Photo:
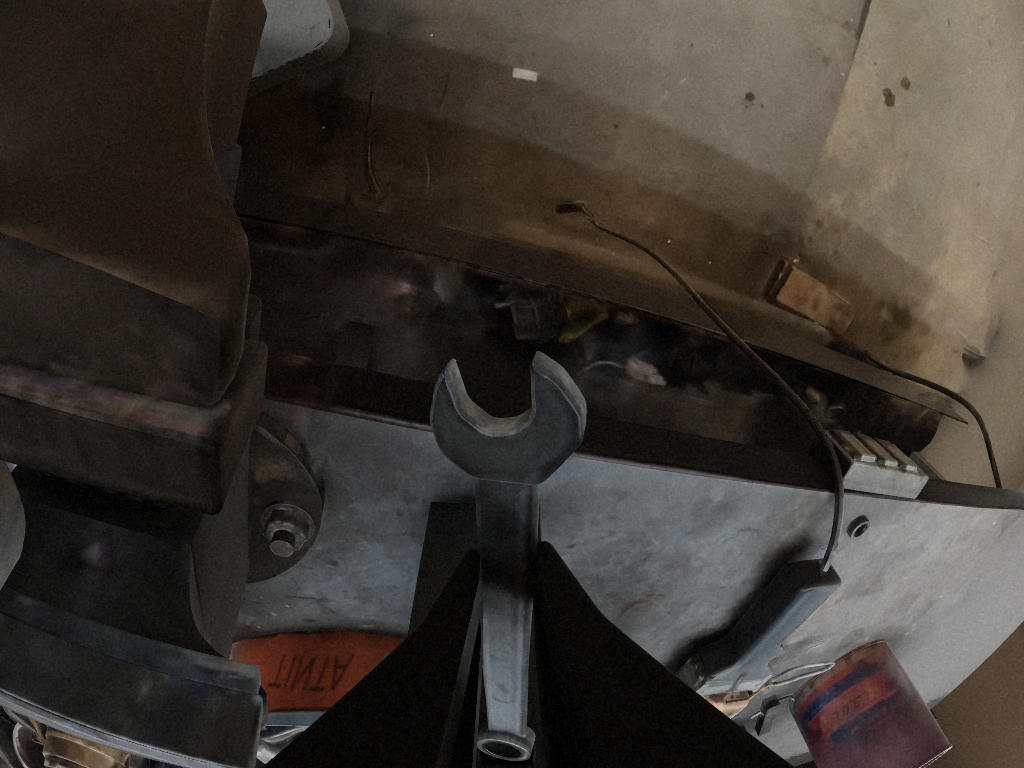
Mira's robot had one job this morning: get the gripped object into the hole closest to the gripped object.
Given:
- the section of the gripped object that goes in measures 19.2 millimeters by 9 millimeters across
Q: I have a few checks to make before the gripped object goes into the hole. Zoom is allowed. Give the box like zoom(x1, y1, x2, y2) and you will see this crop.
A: zoom(440, 648, 560, 768)
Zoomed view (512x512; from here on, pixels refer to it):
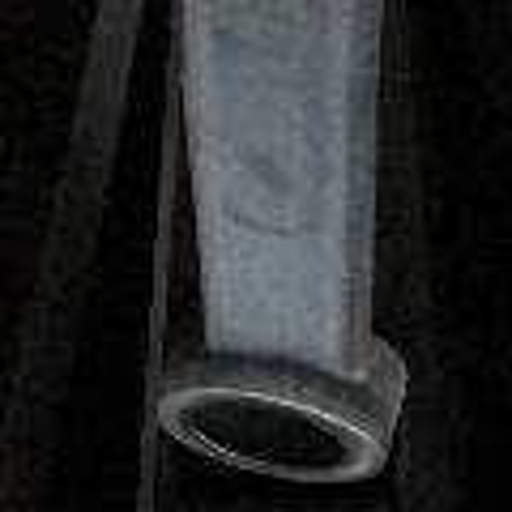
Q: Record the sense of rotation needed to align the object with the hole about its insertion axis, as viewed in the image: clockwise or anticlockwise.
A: anticlockwise
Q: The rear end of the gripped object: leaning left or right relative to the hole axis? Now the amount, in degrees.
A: 0°
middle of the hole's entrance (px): [284, 444]
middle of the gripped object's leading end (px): [280, 432]
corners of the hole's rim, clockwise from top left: [163, 387], [407, 390], [409, 500], [157, 496]
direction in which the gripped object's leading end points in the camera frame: [-0.01, 0.87, 0.50]
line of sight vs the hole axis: 20°
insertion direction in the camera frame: [-0.01, 0.86, 0.50]
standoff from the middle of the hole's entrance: 3 mm
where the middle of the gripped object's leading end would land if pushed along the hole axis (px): [281, 445]
